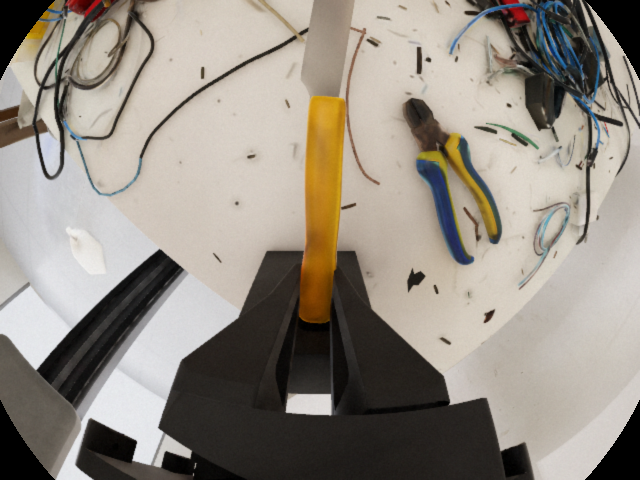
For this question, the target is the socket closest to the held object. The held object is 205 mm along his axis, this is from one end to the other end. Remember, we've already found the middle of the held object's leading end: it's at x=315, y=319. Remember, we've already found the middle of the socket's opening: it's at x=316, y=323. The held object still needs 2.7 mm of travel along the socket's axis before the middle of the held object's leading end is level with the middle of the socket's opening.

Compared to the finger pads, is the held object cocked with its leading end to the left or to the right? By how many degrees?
0 degrees
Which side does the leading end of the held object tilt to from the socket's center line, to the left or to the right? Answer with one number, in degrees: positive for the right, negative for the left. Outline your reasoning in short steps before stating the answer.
Leading end at x=315, y=319
50 mm back along its center line: x=320, y=228
If it were straight, that would be at x=314, y=227
The difference has a component of 6.7 px to the right
At about 2.4 px/mm, that's 6.7 / 2.4 = 2.8 mm
Its rear end leans asin(2.8 / 50) = 3° that way, so its leading end points to the left
Answer: -3
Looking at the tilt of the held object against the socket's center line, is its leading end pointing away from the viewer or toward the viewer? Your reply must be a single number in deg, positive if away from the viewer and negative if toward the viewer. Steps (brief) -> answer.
Leading end at x=315, y=319
50 mm back along its center line: x=320, y=228
If it were straight, that would be at x=314, y=227
The difference has a component of 0.2 px toward the viewer
At about 0.83 px/mm, that's 0.2 / 0.83 = 0.2 mm
Its rear end leans asin(0.2 / 50) = 0° that way
Answer: 0
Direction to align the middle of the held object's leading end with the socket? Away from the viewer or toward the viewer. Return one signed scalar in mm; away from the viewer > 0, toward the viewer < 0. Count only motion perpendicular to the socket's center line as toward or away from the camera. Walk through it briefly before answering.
Leading end at x=315, y=319, socket at x=316, y=323
Gap along the axis ≈ 2.7 mm
Pushed straight in, it lands at x=315, y=323
Its miss has a component of 0.2 px away from the viewer
Scale that way ≈ 1.27 px/mm
Offset = 0.2 / 1.27 = 0.2 mm
Answer: -0.2
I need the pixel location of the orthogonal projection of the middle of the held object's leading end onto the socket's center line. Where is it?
x=316, y=319
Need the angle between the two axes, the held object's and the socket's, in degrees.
3 degrees
